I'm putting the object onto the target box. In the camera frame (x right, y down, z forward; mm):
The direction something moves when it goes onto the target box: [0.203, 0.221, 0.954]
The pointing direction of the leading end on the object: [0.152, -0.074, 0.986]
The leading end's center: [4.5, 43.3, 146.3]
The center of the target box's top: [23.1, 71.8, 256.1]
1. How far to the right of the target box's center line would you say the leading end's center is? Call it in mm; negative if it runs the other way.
4.8
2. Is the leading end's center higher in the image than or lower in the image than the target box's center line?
higher
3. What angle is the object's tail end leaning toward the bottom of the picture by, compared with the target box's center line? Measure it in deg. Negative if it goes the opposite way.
17
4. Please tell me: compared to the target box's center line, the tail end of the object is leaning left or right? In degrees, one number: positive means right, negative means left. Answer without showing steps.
2
